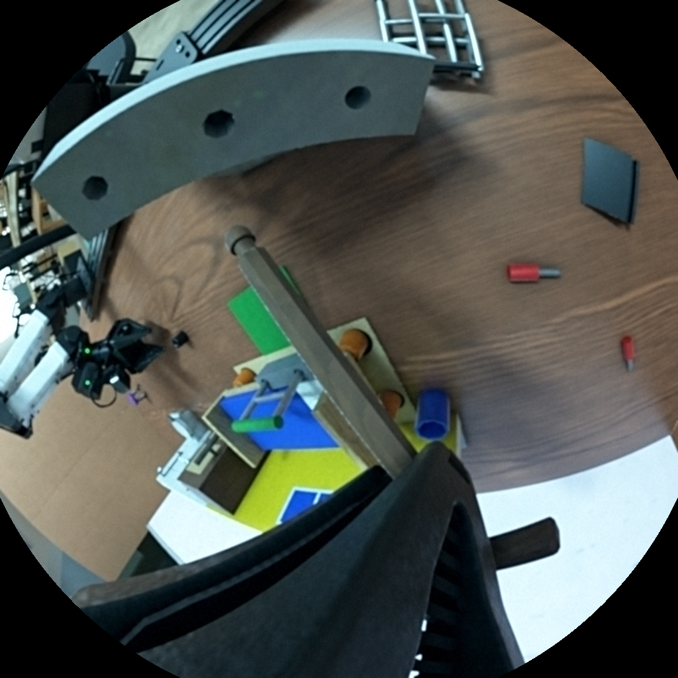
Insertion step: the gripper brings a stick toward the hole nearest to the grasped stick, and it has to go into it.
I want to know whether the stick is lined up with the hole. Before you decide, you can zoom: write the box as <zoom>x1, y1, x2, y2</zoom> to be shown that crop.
<zoom>80, 40, 340, 300</zoom>
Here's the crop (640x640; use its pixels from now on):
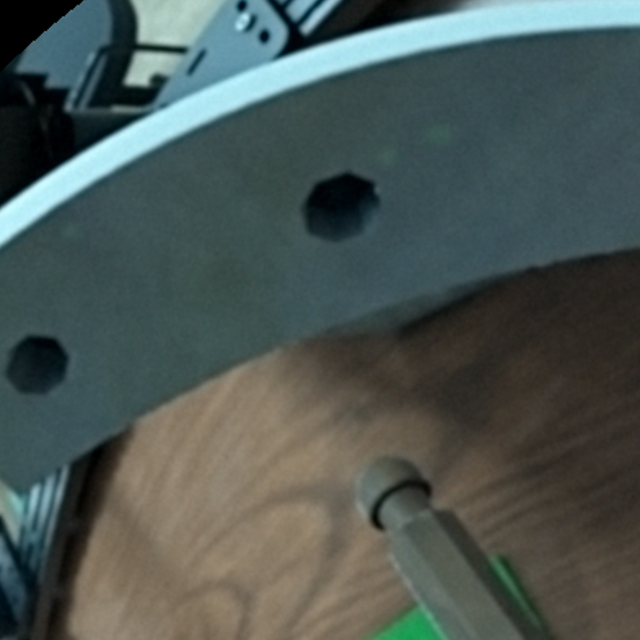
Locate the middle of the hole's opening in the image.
(341, 208)
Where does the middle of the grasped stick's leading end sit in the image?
(379, 473)
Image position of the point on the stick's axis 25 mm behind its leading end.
(489, 632)
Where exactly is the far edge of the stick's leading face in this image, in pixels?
(384, 492)
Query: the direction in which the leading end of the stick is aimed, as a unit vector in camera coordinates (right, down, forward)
[-0.60, -0.79, 0.14]
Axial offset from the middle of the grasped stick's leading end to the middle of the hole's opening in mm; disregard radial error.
66 mm
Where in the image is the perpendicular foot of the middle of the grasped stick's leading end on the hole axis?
(386, 428)
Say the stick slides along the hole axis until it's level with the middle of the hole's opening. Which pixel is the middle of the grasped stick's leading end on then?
(335, 240)
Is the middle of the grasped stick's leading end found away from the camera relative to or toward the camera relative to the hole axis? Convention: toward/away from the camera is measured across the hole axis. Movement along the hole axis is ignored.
Away
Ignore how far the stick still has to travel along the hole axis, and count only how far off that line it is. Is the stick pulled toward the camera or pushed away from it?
pushed
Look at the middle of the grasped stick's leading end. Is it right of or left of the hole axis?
Left
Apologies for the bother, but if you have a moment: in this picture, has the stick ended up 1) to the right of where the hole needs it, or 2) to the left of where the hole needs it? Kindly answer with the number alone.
2
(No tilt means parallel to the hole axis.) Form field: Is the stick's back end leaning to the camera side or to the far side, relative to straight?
The back end leans 2° to the far side.
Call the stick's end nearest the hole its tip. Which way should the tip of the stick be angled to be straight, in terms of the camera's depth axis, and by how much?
Away from the camera, 2°
